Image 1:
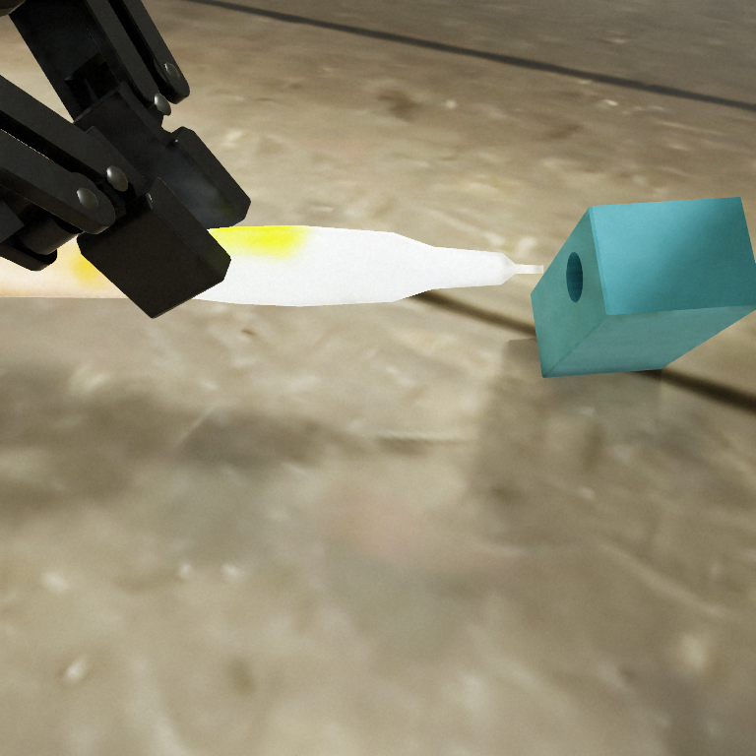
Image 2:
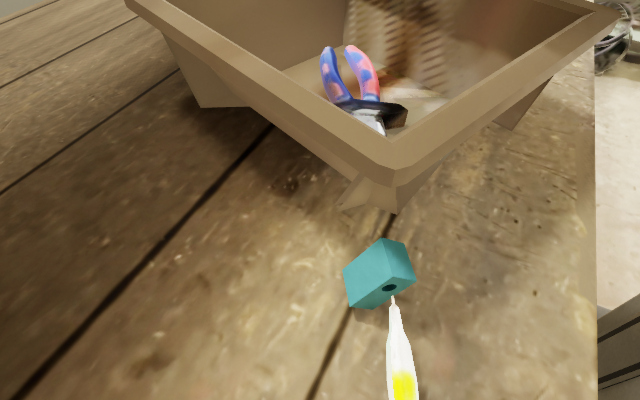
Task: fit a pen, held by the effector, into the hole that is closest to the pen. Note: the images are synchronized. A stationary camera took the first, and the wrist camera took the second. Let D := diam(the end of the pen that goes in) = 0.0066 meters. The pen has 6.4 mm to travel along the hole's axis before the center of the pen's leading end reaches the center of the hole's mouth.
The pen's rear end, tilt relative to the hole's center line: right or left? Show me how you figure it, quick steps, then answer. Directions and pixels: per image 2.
Leading end at [392, 295]
50 mm back along its center line: [402, 387]
If it were straight, that would be at [418, 385]
The difference has a component of 15.5 px left
At about 1.93 px/mm, that's 15.5 / 1.93 = 8.0 mm
Its rear end leans asin(8.0 / 50) = 9° that way, so its leading end points right
Answer: Left
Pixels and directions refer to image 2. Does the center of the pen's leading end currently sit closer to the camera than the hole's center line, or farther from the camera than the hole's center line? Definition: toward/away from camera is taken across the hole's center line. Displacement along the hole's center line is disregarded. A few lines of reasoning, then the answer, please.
Image 2: leading end at [392, 295], hole at [389, 287]
Image 1: leading end at [543, 269], hole at [574, 277]
Let g be the gap along the axis, d the offset away from image 2's camera, and s the offset to the right in image 2
s ≈ 0.6 mm
In image 2 it looks 5.0 mm out along the axis: 0.92 g + 0.39 d = 5.0
In image 1 it looks -1.9 mm across the axis (down is positive): 0.93 d + 0.37 s = -1.9
Solving: g = 6.4 mm, d = -2.3 mm
Answer: Closer
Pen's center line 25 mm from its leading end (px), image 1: [411, 267]
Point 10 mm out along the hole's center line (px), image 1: [523, 280]
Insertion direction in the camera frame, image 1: [1.00, -0.07, 0.06]
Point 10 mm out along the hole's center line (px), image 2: [393, 303]
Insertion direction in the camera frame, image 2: [-0.14, -0.76, 0.63]
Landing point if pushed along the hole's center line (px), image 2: [389, 286]
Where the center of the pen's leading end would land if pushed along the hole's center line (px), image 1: [576, 267]
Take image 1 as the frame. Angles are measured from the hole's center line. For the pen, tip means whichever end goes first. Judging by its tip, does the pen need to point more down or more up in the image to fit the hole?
up
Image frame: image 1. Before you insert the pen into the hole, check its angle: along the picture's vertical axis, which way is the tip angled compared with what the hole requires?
Down
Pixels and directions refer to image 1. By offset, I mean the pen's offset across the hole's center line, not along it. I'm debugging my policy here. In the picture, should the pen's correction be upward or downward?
Downward
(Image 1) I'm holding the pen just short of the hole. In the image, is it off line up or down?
up
